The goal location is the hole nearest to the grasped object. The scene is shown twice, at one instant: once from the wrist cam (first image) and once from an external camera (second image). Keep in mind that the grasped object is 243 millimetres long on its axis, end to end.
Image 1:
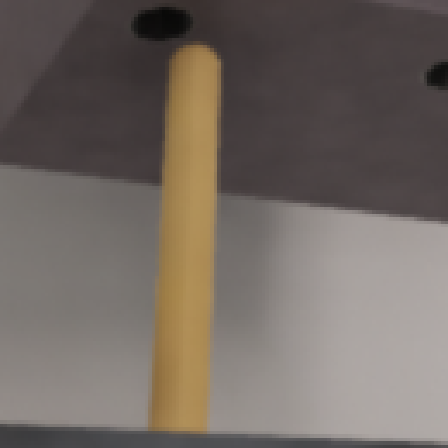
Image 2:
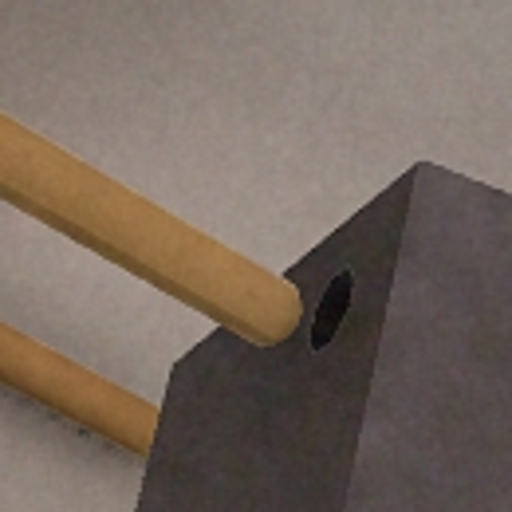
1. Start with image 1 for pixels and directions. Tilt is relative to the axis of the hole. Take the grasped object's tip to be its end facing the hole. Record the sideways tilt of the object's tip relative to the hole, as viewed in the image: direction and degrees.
Right, 5°

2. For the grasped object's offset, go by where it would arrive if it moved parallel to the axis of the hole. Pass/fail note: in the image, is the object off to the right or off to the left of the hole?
Off to the right

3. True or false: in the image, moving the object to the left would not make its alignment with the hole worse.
True

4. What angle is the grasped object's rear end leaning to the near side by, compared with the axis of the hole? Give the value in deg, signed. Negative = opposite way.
+6

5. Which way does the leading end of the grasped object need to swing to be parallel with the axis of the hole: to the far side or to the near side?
near side
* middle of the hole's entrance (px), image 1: (161, 24)
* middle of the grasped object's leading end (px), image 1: (195, 52)
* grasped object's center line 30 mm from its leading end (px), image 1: (182, 344)
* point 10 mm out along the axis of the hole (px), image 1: (167, 124)
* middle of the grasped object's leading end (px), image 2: (290, 323)
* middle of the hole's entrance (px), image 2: (331, 310)
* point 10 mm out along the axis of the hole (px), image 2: (198, 256)
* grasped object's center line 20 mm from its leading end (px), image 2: (39, 176)
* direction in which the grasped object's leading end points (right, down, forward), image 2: [0.86, 0.50, 0.04]
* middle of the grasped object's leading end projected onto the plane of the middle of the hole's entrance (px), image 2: (330, 340)
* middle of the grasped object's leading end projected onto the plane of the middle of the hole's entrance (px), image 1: (193, 22)

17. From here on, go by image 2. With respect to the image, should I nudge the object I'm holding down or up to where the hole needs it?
up

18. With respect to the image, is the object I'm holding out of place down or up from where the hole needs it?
down

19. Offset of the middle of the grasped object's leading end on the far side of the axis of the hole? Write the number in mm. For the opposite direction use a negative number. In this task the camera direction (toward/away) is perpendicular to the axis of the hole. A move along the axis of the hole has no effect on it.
-2.4
